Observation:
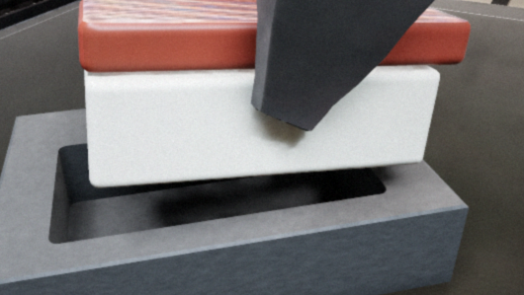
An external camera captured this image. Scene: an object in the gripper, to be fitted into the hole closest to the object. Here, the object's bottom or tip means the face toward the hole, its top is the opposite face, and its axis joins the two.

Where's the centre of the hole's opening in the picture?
[211, 167]
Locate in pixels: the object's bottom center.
[246, 141]
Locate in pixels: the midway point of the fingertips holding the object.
[259, 91]
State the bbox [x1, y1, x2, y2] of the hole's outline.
[47, 112, 389, 245]
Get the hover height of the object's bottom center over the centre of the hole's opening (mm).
8.7
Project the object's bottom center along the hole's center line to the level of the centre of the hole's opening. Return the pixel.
[246, 173]
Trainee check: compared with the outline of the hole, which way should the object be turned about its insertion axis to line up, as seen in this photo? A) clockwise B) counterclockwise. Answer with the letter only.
A
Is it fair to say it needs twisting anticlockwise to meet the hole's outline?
No
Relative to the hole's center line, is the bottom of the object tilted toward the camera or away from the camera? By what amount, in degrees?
7 degrees toward
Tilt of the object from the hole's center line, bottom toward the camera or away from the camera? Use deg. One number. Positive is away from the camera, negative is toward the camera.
-7
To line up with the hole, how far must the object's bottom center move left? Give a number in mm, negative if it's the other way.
8.3
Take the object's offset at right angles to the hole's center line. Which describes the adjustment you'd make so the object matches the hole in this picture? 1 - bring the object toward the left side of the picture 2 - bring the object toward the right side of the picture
1
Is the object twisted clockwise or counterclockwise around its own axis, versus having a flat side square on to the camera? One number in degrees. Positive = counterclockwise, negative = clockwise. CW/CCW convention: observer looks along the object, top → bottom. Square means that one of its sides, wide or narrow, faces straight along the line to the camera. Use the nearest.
18
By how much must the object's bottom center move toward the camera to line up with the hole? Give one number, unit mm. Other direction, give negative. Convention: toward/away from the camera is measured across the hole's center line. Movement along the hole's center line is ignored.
-2.4
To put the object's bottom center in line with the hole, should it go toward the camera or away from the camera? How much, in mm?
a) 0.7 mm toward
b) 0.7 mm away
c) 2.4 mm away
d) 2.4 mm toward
c
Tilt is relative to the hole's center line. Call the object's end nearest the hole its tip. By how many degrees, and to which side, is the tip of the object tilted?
4° to the left
